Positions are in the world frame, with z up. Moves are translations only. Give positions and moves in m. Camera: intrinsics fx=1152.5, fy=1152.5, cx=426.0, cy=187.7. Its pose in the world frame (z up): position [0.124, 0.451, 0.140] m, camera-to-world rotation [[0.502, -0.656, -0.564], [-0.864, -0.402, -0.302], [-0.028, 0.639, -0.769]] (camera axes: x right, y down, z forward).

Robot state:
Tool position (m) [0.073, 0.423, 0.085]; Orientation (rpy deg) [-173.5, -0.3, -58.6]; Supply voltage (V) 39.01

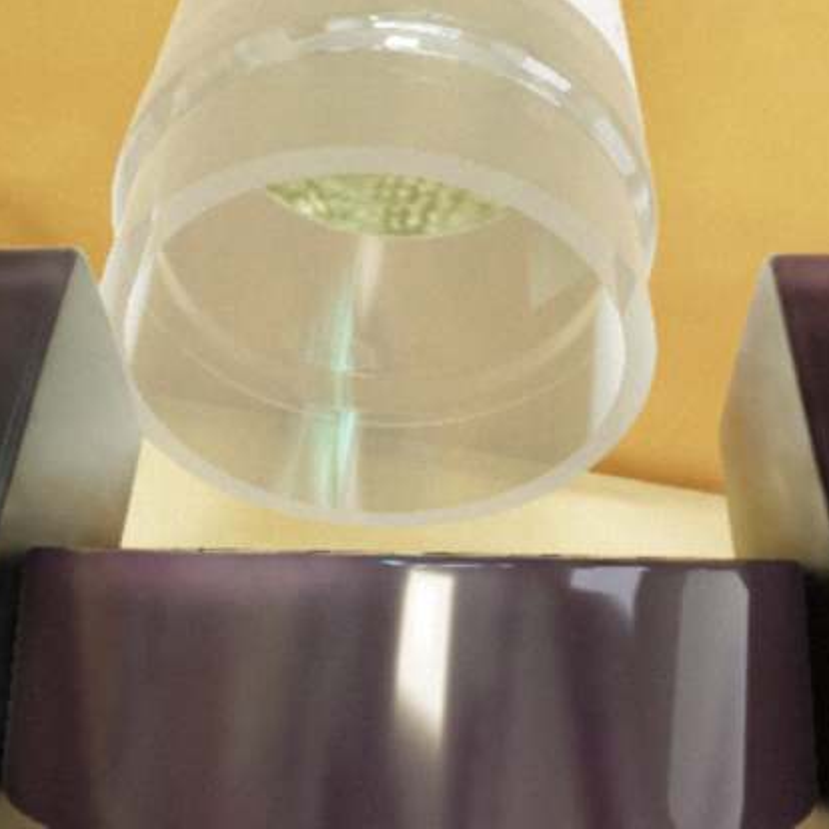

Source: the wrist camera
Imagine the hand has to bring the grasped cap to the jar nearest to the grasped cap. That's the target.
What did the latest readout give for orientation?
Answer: [-173.5, -0.3, -58.6]

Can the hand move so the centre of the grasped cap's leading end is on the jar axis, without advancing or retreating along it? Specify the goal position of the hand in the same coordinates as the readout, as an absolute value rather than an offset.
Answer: [0.072, 0.426, 0.085]
